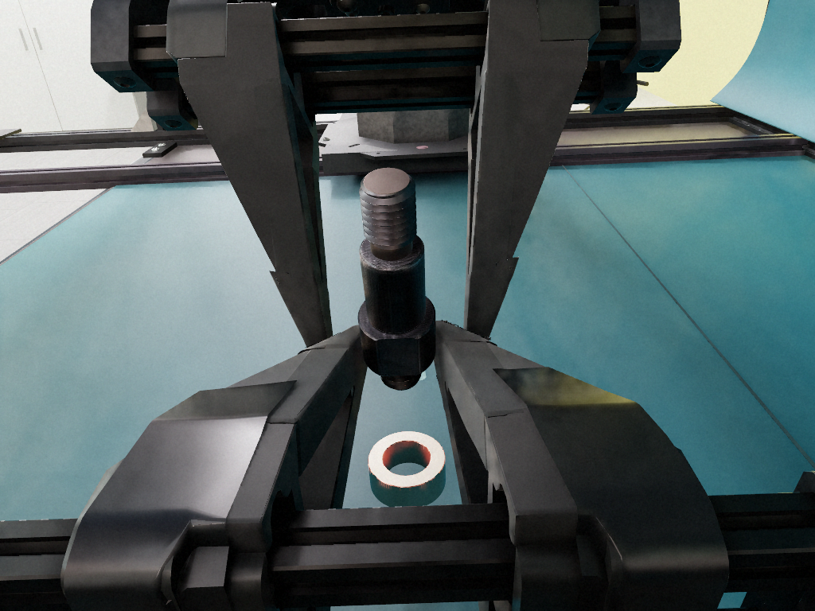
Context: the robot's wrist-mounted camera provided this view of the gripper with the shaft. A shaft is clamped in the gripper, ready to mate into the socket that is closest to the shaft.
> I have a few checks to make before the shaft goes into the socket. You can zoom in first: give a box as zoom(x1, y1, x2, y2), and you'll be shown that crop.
zoom(250, 180, 620, 550)
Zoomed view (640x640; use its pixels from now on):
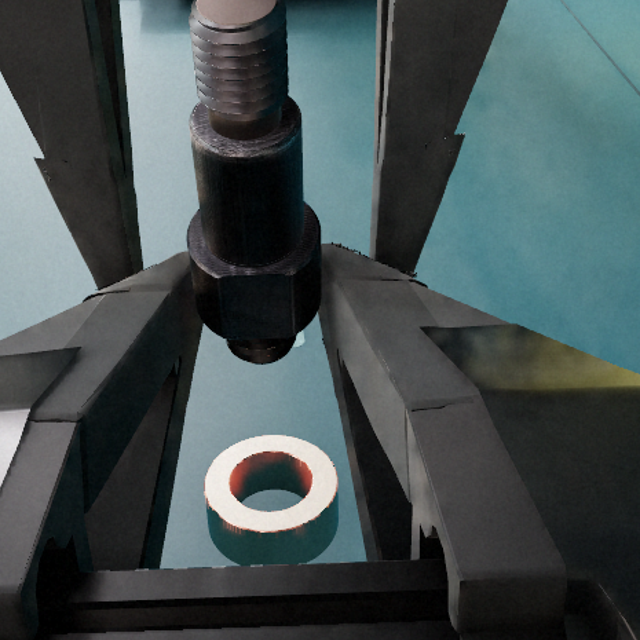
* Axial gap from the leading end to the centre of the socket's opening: 34.3 mm
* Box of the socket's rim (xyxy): [229, 451, 311, 511]
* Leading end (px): (260, 339)
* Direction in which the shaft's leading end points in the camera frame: [0.04, 0.70, 0.72]
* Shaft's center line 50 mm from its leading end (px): (243, 108)
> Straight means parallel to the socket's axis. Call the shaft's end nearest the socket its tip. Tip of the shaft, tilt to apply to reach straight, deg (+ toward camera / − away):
16°
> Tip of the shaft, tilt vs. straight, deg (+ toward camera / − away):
-16°
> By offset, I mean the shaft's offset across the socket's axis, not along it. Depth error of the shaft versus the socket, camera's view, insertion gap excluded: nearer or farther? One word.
nearer
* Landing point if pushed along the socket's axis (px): (270, 489)
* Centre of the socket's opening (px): (270, 480)
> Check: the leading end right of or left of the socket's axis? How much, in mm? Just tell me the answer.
Left, 0.2 mm
